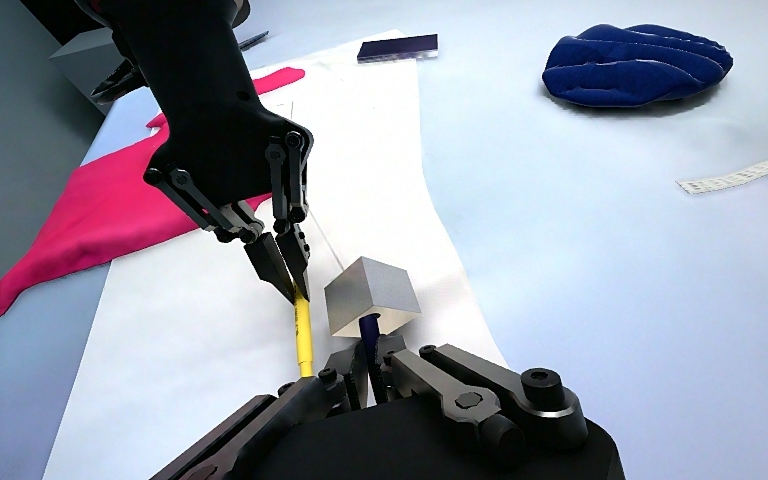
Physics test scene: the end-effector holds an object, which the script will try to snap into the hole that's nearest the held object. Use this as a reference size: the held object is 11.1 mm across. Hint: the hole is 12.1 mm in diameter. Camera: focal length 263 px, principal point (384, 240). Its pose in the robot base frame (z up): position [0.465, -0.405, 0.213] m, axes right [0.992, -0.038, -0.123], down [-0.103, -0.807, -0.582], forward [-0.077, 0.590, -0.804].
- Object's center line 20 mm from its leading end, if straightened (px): (375, 351)
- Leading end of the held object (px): (367, 317)
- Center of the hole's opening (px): (371, 317)

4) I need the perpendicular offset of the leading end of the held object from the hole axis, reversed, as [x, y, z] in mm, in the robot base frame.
[1.7, 0.4, -11.6]
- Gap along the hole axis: 4 mm

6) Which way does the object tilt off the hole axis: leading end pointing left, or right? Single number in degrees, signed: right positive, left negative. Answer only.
+3

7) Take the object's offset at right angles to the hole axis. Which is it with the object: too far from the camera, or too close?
Too close to the camera, 11 mm.

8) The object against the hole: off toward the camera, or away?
toward the camera
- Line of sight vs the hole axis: 69 degrees

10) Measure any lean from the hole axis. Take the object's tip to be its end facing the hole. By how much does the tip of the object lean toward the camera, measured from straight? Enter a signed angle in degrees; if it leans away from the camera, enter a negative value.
8°

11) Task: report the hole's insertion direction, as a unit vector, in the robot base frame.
[-0.22, 0.98, 0.00]

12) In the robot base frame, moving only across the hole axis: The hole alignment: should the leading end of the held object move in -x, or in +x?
+x
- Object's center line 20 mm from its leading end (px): (373, 353)
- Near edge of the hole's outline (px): (370, 313)

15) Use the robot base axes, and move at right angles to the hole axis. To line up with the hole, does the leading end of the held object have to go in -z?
Yes

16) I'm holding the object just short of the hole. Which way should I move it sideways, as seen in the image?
Right.

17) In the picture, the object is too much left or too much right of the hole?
Too much left
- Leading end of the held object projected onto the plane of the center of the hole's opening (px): (365, 311)
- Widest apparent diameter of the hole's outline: 19 px
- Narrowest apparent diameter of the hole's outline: 7 px
